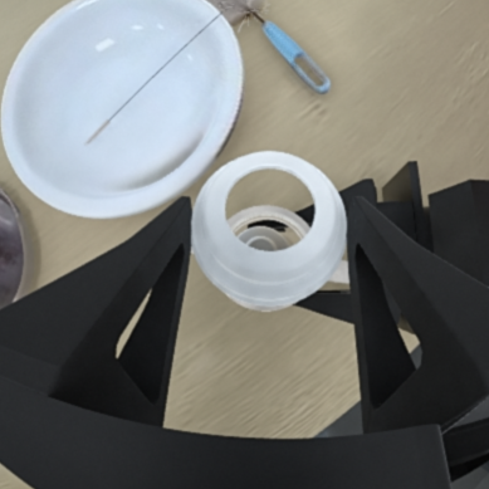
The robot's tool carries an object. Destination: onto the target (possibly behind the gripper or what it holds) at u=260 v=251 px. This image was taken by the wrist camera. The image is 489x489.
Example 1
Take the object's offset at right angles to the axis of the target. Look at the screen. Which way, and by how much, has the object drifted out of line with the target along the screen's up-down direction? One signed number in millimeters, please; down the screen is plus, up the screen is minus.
-6.9 mm
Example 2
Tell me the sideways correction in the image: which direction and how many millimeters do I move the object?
Left, 2.6 mm
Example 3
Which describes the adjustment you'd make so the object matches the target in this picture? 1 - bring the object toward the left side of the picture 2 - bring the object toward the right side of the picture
1
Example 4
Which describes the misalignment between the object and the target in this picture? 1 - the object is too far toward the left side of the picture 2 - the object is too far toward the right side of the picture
2
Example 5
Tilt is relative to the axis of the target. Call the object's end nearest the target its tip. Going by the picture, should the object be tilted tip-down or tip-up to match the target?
tip-up
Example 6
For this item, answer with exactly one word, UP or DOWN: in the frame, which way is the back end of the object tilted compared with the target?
UP
